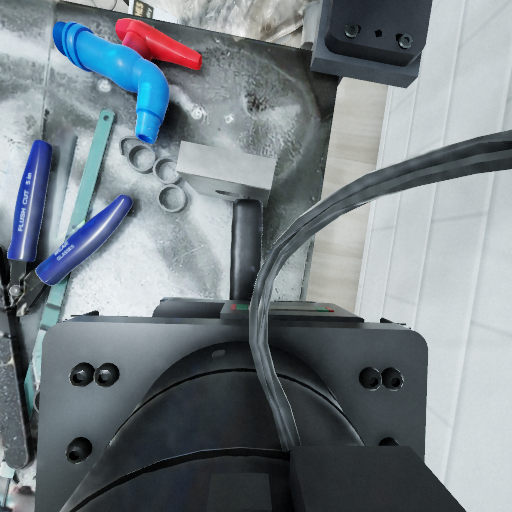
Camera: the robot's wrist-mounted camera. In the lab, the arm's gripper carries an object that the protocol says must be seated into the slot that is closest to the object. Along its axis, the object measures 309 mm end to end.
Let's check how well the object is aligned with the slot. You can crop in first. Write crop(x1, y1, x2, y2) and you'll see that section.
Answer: crop(190, 160, 330, 300)
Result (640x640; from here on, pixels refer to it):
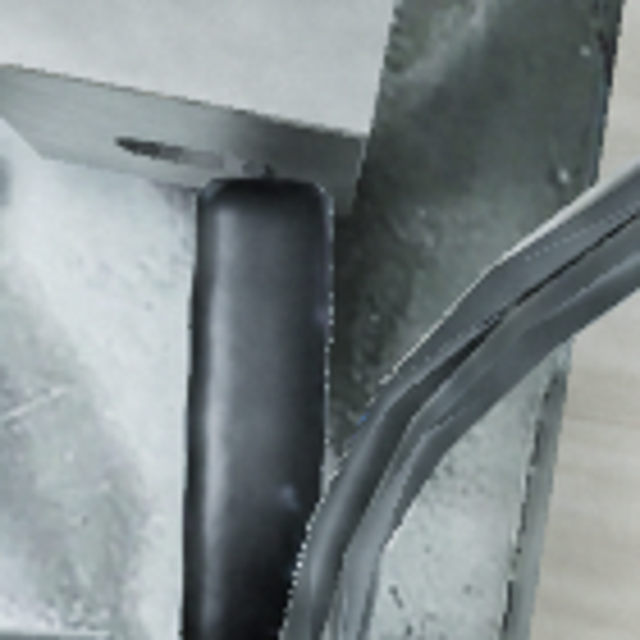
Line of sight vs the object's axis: 77 degrees
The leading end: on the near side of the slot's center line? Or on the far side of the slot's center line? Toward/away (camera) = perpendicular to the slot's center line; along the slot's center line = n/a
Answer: Near side
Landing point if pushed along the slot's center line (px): (269, 155)
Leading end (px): (264, 179)
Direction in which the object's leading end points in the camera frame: [0.04, -1.00, -0.03]
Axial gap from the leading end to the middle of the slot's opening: 3.5 mm
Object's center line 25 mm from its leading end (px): (258, 350)
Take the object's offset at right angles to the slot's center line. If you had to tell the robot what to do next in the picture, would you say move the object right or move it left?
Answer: I'd say move it left.
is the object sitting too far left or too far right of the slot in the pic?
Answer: too far right
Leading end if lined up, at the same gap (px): (191, 180)
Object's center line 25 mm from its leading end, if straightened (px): (232, 347)
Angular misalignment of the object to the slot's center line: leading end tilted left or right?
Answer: Left
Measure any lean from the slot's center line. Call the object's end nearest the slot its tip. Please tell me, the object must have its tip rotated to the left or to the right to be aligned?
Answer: To the right.
